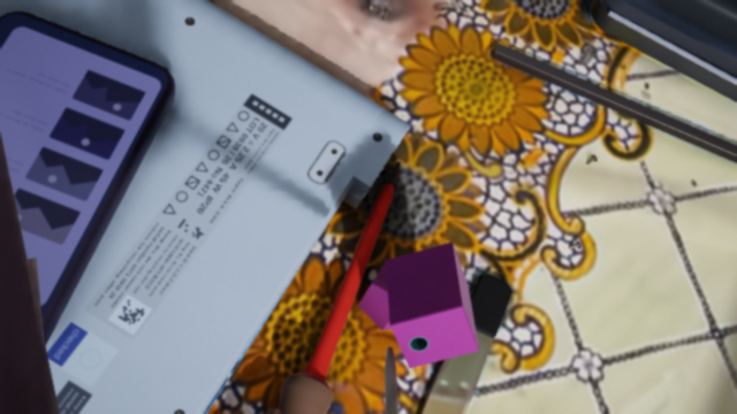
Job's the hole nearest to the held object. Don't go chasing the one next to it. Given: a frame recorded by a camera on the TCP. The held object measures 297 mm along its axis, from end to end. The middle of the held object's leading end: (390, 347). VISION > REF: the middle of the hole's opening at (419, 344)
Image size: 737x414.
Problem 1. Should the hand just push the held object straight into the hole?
No. Swing the held object's tail end 10 deg farther from the camera, pivoting on its leading end. Shift the held object 10 mm right. Then guide it straight in.
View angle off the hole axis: 44 deg
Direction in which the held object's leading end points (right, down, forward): [0.00, -0.42, 0.91]
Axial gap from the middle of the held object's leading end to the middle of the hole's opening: 1 mm
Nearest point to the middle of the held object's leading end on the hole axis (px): (419, 346)
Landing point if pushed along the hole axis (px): (389, 345)
